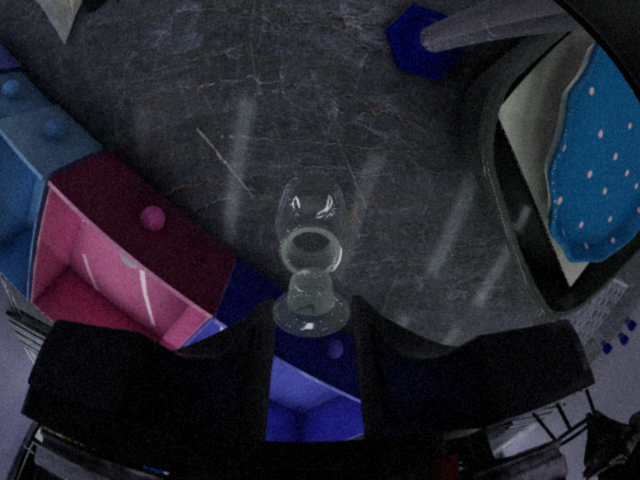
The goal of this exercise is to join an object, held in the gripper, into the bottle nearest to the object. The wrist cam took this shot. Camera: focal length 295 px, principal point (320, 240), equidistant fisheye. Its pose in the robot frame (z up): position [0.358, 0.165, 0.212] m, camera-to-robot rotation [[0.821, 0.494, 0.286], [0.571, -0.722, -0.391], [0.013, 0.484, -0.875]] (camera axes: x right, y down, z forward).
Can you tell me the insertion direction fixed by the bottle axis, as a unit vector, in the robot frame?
[0.00, 0.00, -1.00]
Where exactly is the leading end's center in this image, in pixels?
(310, 281)
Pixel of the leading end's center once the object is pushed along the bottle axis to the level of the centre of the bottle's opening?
(311, 277)
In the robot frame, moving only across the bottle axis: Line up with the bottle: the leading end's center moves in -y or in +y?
+y
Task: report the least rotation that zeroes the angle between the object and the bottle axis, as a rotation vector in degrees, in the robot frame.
[-7, -6, 0]
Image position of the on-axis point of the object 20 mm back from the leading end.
(311, 311)
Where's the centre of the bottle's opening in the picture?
(311, 253)
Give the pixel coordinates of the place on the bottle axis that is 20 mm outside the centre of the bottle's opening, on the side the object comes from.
(310, 275)
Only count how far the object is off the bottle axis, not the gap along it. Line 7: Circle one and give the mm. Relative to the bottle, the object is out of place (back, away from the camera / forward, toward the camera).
Back, away from the camera, 15 mm
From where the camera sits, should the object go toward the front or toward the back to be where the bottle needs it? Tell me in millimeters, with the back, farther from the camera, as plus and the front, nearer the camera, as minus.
-15 mm
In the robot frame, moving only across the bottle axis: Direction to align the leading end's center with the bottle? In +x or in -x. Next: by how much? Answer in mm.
-x, 9 mm
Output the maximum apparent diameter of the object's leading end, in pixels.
42 px
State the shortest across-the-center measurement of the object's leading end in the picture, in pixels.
28 px
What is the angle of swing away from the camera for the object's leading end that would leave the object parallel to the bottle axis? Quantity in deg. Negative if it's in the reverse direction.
9
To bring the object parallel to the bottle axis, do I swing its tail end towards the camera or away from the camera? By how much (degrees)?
towards, 9°
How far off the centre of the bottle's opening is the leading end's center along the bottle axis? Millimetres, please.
4 mm
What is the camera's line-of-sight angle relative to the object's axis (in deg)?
47°
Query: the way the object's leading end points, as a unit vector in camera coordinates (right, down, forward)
[-0.03, -0.62, 0.78]
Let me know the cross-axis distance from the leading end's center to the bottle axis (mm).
15 mm
